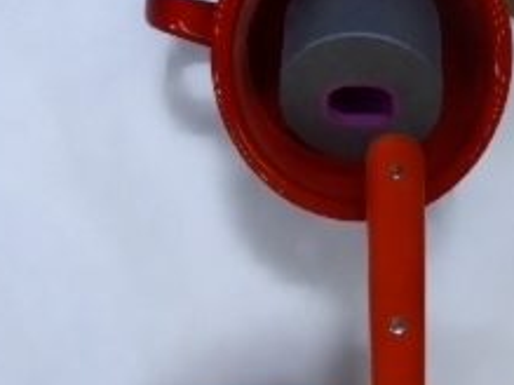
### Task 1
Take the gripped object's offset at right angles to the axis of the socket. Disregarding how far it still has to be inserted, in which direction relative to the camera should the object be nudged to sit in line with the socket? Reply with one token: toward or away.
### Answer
toward
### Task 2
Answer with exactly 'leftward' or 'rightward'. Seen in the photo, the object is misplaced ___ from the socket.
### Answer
rightward
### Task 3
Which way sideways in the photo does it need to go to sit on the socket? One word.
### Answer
left
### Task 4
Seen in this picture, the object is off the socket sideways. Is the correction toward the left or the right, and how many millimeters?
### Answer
Toward the left, 11.0 mm
